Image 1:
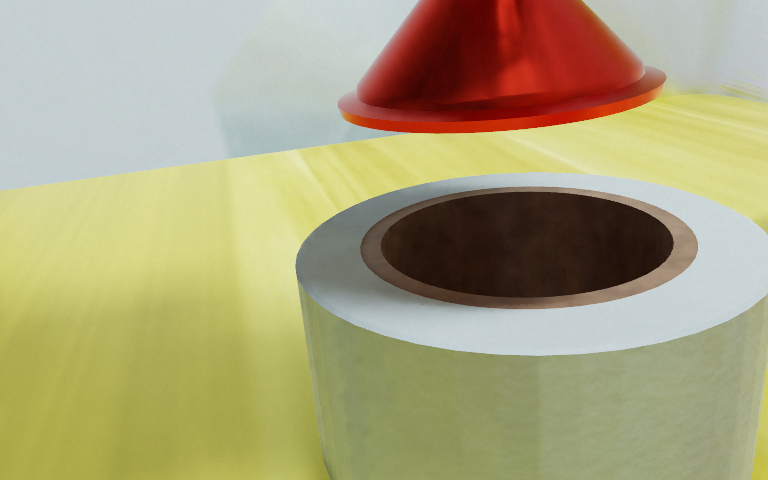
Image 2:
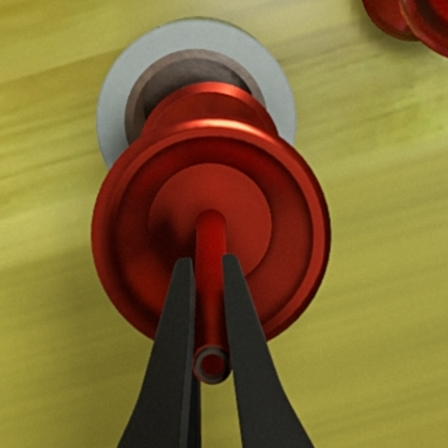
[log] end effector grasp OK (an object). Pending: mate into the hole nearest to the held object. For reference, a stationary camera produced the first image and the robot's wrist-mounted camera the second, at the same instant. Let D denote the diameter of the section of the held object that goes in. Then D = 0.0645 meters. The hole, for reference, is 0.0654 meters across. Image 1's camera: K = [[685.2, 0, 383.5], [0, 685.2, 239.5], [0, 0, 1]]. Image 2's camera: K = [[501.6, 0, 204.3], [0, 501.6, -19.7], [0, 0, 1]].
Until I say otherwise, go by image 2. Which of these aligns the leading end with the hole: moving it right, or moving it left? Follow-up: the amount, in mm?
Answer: left, 7.6 mm

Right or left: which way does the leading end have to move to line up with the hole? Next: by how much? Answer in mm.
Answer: left, 7.6 mm

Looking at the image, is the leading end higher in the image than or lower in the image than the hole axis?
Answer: lower

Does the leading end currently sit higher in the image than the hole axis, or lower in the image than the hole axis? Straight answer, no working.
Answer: lower

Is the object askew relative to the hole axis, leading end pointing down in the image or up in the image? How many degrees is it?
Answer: up, 1°

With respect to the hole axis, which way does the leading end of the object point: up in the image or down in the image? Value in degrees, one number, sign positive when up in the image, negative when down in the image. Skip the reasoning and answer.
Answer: +1
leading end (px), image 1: x=495, y=94
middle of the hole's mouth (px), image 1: x=521, y=234
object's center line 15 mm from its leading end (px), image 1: x=492, y=18
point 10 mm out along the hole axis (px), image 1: x=520, y=193
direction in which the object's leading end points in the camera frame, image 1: [0.11, 0.92, 0.37]
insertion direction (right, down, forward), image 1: [0.08, 0.93, 0.36]
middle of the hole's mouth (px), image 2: x=195, y=120
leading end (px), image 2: x=209, y=152
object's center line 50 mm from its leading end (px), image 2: x=210, y=199
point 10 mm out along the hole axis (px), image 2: x=195, y=125
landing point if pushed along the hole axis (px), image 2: x=210, y=132
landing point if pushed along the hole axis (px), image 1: x=499, y=248
